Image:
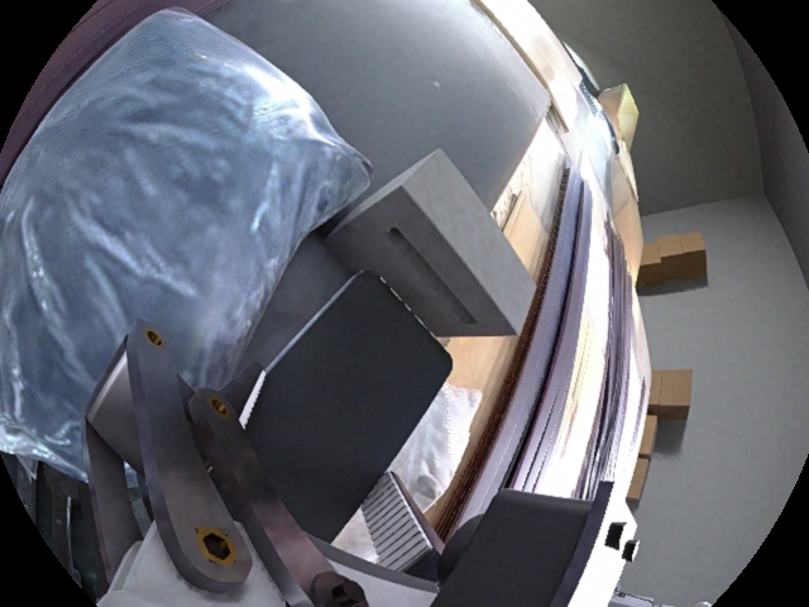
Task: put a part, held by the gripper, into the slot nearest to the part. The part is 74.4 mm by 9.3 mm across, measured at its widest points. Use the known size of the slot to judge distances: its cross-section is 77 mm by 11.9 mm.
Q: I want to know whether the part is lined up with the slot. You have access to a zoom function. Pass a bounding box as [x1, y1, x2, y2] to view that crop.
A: [190, 150, 640, 600]
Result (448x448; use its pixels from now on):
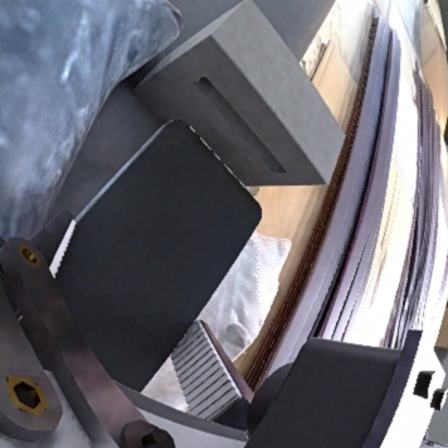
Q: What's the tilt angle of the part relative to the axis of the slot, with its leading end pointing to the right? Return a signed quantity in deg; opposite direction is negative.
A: 5
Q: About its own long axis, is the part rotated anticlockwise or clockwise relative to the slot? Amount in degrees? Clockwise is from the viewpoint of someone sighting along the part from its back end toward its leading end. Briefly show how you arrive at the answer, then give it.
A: Across its leading end, its midline runs from (180, 120) to (259, 206)
Matched to the slot, that would run from (183, 118) to (254, 207)
So it's rolled about 7° anticlockwise
Answer: anticlockwise, 7°
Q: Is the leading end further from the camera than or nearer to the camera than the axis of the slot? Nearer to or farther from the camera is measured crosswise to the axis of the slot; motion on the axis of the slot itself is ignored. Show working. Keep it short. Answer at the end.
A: Leading end at (222, 166), slot at (243, 130)
Gap along the axis ≈ 24.0 mm
Pushed straight in, it lands at (242, 134)
Its miss has a component of 4.2 px further from the camera
Scale that way ≈ 0.96 px/mm
Offset = 4.2 / 0.96 = 4.4 mm
Answer: further
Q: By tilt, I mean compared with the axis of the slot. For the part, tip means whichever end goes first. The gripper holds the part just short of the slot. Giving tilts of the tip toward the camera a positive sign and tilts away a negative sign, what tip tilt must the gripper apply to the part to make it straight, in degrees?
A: +4°
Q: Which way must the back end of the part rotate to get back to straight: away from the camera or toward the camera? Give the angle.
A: Away from the camera, 4°
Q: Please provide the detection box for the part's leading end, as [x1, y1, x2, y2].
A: [176, 117, 264, 207]
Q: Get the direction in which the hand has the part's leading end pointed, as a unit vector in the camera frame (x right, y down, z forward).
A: [0.54, -0.67, 0.51]
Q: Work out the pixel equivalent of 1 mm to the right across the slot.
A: 1.8
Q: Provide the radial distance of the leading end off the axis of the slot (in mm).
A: 4.4 mm
